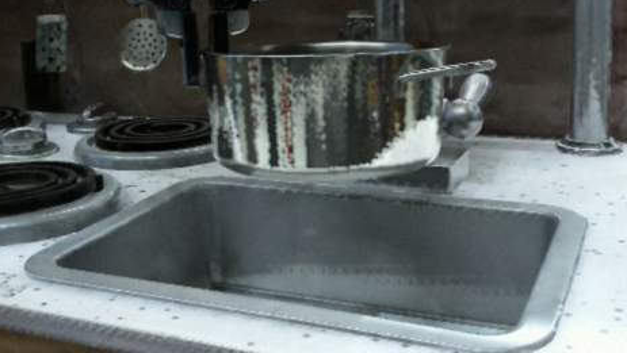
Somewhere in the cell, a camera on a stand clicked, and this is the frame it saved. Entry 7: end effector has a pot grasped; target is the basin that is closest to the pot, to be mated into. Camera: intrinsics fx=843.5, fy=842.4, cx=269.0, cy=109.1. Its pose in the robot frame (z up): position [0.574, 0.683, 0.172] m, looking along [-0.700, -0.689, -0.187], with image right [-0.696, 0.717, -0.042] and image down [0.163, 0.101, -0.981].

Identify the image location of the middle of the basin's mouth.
(315, 238)

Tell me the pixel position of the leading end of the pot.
(326, 163)

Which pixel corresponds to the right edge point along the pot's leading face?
(425, 162)

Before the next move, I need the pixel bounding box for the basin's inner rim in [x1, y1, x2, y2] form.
[41, 181, 563, 338]

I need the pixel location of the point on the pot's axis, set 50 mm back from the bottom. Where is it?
(324, 69)

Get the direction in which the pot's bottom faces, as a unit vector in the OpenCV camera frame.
[0.03, 0.99, 0.12]

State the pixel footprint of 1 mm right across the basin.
1.9

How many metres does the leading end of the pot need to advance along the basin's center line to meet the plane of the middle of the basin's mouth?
0.0358 m

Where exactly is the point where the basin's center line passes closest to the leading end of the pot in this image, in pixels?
(313, 171)

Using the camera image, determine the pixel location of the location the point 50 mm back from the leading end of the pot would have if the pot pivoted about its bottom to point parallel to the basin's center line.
(323, 70)

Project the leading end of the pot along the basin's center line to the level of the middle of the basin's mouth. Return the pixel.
(327, 228)

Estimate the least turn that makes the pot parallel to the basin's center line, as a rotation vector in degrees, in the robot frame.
[-2, 3, 0]

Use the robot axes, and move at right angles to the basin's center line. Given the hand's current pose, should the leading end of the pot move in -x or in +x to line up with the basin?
+x

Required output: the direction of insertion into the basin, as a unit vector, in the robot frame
[0.00, 0.00, -1.00]

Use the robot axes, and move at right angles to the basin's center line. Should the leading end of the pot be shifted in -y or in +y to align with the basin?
+y

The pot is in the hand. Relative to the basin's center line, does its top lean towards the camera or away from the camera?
away

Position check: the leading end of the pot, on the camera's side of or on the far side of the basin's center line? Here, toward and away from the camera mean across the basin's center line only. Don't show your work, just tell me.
far side

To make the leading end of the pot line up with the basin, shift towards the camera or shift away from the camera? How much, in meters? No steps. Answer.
towards, 0.0150 m
